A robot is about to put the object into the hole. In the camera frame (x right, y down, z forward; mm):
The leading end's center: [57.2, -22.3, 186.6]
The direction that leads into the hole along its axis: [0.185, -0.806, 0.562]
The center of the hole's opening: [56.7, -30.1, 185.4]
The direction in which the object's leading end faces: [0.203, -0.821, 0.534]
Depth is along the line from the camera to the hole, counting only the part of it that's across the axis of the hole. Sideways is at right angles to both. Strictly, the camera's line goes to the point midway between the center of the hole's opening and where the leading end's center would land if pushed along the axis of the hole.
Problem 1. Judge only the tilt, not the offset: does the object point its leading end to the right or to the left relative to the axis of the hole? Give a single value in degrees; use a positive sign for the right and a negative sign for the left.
+1.4
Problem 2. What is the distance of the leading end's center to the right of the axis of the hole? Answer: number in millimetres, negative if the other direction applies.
+0.3
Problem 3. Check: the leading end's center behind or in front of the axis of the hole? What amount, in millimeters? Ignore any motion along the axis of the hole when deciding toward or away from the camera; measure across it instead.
5.6 mm behind
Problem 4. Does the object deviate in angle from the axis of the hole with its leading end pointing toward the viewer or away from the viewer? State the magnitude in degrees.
1.5° toward
